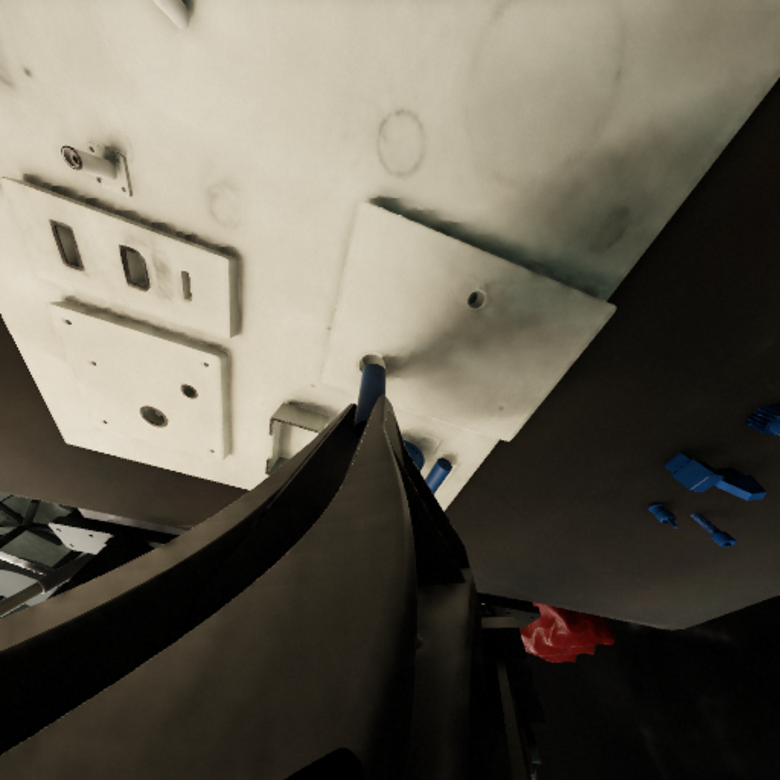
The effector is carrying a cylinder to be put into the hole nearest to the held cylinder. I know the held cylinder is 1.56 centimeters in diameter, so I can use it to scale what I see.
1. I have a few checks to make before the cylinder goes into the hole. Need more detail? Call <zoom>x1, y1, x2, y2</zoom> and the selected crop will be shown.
<zoom>310, 300, 470, 460</zoom>
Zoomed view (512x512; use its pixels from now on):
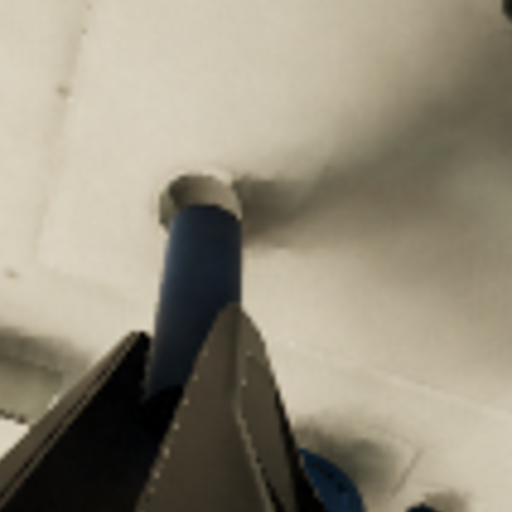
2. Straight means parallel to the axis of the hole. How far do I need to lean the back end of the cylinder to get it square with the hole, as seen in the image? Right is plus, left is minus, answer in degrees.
-6°
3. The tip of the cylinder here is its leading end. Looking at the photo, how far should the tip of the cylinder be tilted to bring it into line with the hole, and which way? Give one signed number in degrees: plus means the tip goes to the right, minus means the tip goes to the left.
6°
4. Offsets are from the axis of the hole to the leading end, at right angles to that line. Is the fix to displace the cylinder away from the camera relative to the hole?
No
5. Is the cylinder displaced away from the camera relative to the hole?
Yes
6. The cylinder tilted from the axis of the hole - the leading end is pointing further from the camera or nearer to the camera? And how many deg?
Nearer, 9 degrees
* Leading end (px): (205, 233)
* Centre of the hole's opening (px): (198, 212)
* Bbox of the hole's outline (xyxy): [158, 172, 239, 249]
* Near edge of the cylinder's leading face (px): (216, 203)
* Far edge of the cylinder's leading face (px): (196, 262)
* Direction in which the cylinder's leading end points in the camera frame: [0.00, -0.64, 0.77]
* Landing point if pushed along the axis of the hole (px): (208, 223)
